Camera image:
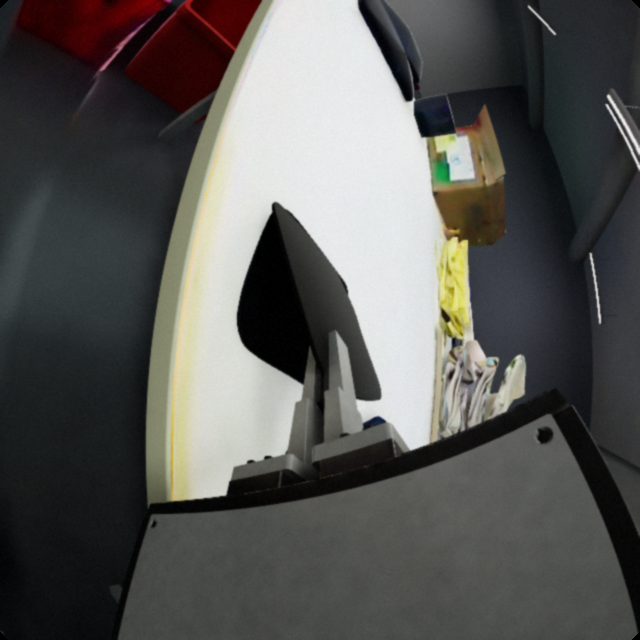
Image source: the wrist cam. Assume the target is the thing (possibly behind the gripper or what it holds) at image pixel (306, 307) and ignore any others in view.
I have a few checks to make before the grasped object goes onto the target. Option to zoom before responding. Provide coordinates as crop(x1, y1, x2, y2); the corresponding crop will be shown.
crop(90, 70, 480, 460)
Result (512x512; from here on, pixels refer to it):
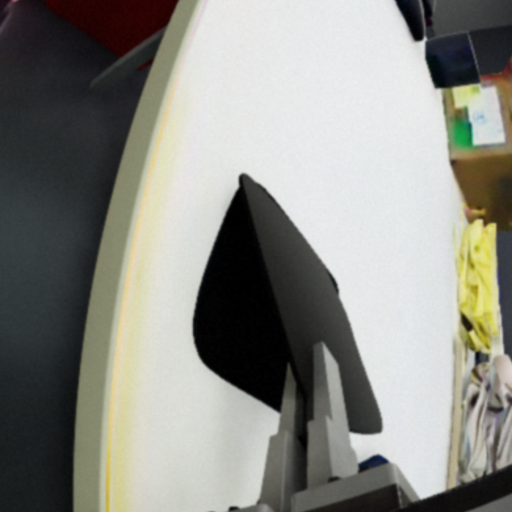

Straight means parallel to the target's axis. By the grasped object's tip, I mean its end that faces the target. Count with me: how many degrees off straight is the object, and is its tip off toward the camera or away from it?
13 degrees, toward the camera.

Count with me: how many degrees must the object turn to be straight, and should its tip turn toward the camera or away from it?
13 degrees, away from the camera.

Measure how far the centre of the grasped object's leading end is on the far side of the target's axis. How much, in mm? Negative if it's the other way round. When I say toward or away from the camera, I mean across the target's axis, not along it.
-20.0

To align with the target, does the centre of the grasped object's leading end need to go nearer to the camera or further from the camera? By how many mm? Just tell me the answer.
20.0 mm further

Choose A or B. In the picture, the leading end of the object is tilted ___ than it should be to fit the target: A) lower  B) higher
A

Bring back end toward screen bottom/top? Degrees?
Toward screen bottom, 22°

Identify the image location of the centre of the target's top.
(284, 311)

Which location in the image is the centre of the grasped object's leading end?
(317, 312)

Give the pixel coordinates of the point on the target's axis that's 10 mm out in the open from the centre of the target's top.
(299, 310)

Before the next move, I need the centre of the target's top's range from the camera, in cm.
24.4 cm

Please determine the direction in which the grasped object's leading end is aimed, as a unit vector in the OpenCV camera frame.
[-0.86, 0.42, 0.29]

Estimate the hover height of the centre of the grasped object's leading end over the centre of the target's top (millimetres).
33.0

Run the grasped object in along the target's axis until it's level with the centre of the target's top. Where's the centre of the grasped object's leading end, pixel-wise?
(265, 315)

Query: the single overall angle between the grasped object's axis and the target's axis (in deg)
26

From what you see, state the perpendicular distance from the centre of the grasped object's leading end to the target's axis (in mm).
20.0
